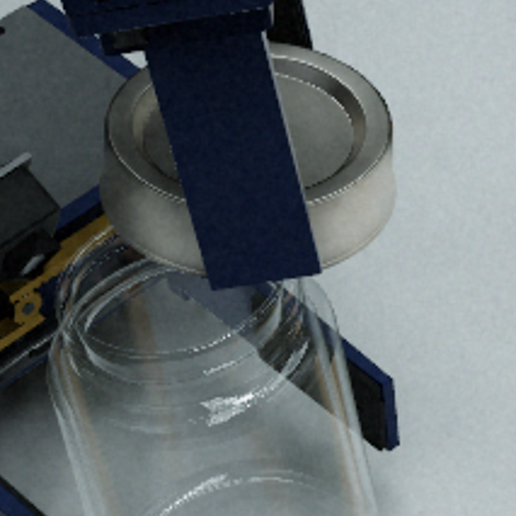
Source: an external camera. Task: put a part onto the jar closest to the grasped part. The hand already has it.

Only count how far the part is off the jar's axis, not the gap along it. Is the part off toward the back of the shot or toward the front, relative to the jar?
Toward the back
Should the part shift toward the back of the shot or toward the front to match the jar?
Toward the front
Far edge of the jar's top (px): (156, 204)
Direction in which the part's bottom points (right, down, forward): [0.00, 0.79, 0.61]
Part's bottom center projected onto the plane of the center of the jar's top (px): (259, 237)
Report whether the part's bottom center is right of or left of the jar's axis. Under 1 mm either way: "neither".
Right
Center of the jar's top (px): (172, 276)
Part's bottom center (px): (247, 188)
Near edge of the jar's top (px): (190, 352)
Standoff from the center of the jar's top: 16 mm
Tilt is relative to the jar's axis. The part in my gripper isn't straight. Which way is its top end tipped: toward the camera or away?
Toward the camera.
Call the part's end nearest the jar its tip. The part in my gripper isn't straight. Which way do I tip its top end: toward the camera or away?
Away from the camera.
